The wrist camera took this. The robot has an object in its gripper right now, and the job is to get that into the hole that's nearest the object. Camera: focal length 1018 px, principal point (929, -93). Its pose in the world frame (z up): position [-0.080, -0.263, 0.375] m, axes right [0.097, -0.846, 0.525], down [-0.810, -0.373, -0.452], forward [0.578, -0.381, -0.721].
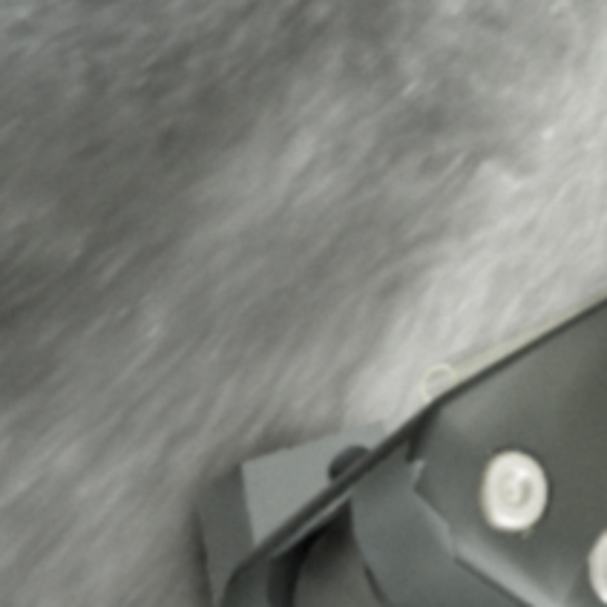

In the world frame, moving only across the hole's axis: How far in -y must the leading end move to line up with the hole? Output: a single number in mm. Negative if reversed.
-4
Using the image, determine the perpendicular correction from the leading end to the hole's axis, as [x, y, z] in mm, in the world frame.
[-8.7, 3.6, 3.5]
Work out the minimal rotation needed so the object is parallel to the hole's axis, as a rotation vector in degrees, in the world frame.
[-2, 9, 3]
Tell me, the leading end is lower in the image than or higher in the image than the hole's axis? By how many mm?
higher, 10 mm
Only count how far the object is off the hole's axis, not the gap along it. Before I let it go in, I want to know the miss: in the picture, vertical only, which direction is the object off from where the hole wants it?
Up
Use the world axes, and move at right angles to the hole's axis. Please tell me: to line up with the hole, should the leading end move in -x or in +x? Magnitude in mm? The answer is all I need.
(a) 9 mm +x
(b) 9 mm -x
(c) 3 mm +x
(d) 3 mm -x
b
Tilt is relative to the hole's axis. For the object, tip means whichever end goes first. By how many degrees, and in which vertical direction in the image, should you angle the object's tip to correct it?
9° down
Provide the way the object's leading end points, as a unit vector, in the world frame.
[-0.14, 0.23, -0.96]
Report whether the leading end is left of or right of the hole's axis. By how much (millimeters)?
right, 3 mm
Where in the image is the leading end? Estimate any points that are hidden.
(438, 385)
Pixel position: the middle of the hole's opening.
(353, 469)
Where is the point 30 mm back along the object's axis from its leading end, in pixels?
(494, 358)
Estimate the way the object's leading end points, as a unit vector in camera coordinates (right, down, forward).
[-0.71, 0.46, 0.53]
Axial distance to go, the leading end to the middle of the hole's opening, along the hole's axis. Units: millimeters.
35 mm
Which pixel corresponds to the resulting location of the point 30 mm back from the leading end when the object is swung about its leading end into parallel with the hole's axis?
(495, 336)
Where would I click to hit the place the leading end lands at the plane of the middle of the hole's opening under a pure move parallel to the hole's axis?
(378, 436)
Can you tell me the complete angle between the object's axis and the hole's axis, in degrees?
10°
